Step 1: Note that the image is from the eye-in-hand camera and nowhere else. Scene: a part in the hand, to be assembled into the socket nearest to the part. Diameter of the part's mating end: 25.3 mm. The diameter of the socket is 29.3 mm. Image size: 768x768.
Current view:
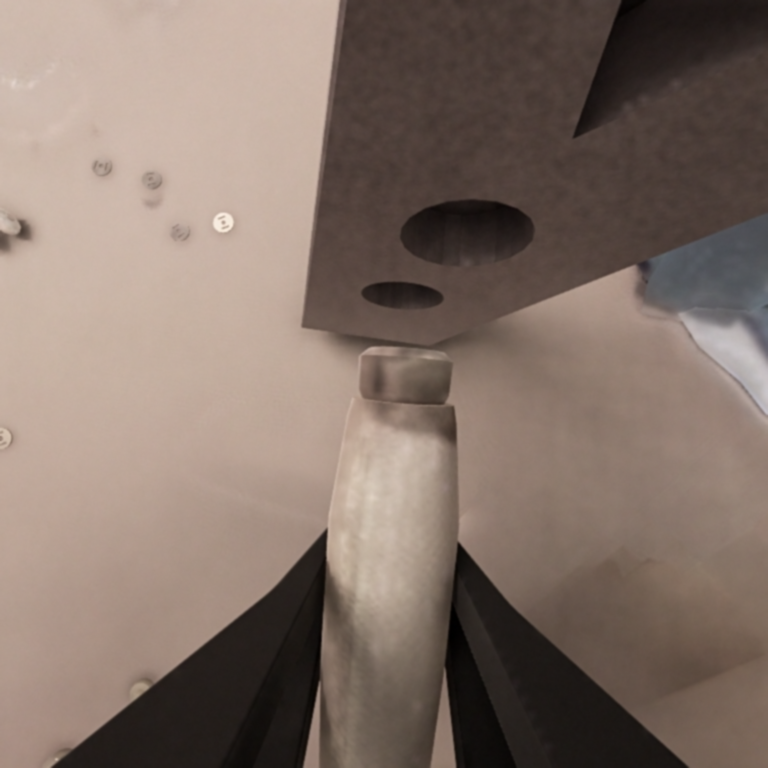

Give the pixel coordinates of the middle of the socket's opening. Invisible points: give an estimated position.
(464, 239)

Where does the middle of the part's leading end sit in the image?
(406, 351)

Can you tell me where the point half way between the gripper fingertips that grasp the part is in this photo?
(389, 546)

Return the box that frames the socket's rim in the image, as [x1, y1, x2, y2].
[400, 199, 534, 266]

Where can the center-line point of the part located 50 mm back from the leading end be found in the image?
(390, 556)

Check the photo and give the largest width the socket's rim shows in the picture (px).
134 px

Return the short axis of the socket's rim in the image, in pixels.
66 px

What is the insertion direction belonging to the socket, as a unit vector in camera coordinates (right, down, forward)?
[0.09, -0.99, 0.07]

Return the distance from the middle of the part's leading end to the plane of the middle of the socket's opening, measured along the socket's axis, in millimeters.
25.5 mm

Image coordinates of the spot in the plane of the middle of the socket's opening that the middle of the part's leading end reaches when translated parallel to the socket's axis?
(415, 249)

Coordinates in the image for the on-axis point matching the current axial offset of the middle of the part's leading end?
(456, 350)

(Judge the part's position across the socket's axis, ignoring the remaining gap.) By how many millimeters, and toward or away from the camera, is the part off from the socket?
5.3 mm away from the camera.

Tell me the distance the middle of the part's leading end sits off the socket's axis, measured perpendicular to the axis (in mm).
12.4 mm
